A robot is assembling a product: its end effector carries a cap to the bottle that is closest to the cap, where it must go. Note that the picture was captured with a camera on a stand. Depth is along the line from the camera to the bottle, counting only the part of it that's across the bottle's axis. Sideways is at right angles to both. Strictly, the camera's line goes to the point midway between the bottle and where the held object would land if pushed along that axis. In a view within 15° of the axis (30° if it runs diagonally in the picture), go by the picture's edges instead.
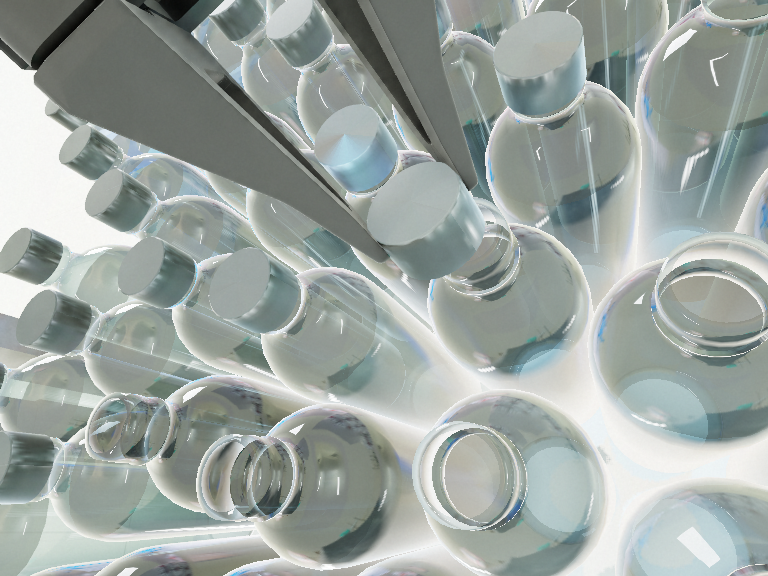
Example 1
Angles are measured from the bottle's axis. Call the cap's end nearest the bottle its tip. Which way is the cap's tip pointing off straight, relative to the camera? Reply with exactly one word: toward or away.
toward
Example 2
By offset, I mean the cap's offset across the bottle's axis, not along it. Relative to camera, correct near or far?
Far
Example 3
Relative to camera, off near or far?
Near
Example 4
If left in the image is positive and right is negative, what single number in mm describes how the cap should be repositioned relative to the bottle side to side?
-7 mm
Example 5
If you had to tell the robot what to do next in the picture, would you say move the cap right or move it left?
I'd say move it right.
